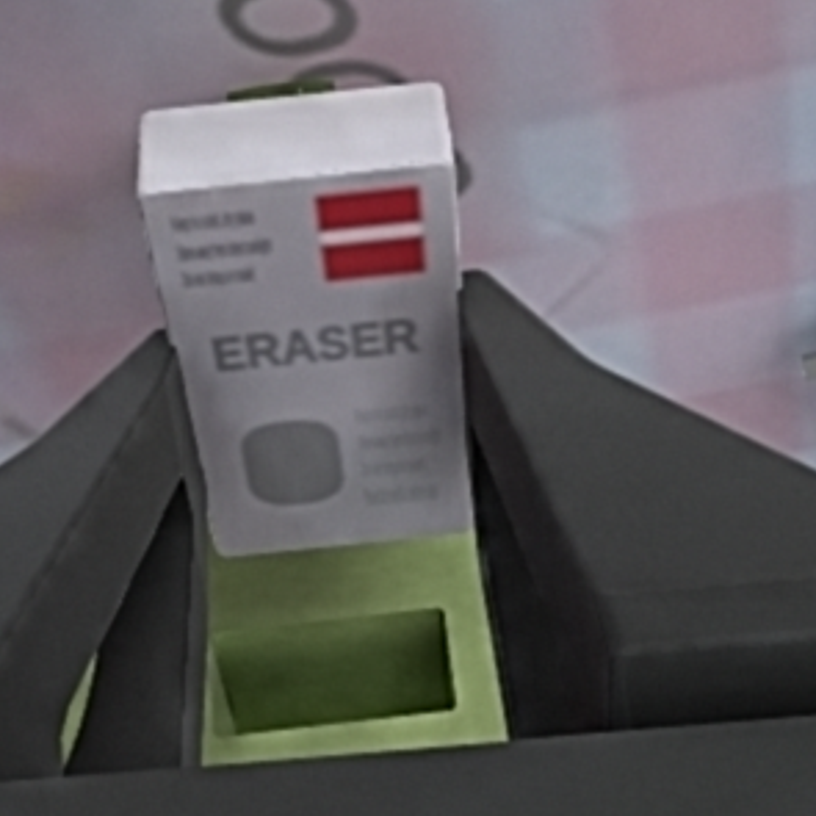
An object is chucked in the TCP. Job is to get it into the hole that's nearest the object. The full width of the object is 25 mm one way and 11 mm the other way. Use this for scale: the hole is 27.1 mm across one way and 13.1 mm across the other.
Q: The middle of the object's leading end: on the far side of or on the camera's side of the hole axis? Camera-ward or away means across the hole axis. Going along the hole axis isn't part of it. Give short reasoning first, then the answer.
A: Leading end at x=343, y=504, hole at x=330, y=671
Gap along the axis ≈ 31.9 mm
Pushed straight in, it lands at x=365, y=659
Its miss has a component of 5.9 px away from the camera
Scale that way ≈ 7.96 px/mm
Offset = 5.9 / 7.96 = 0.7 mm
Answer: Far side
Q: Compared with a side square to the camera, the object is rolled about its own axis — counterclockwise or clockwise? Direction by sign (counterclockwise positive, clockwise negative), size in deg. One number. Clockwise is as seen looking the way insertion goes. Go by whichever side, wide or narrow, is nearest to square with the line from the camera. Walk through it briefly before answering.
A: Across its leading end, its midline runs from x=217, y=517 to x=470, y=491
Square to the camera, that would run from x=217, y=522 to x=469, y=486
So it's rolled about 3° clockwise
Answer: -3
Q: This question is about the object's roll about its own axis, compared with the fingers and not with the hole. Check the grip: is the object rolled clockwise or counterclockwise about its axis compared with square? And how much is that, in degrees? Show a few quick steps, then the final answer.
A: Across its leading end, its midline runs from x=217, y=517 to x=470, y=491
Square in the fingers, that would run from x=217, y=515 to x=470, y=493
So it's rolled about 1° counterclockwise
Answer: Counterclockwise, 1 degree
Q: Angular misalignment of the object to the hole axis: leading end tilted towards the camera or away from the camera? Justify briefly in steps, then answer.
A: If it were straight, the object would be seen about 33° from end-on
It's seen about 40° from end-on
Its rear end leans 40 - 33 = 7° away from the camera, so its leading end points towards the camera
Answer: Towards
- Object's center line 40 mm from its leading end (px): x=300, y=191
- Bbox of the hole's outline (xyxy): [208, 606, 457, 738]
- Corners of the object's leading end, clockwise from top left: x=217, y=475, x=464, y=450, x=476, y=535, x=217, y=561
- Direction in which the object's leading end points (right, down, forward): [0.08, 0.71, 0.70]
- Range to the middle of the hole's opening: 19.9 cm
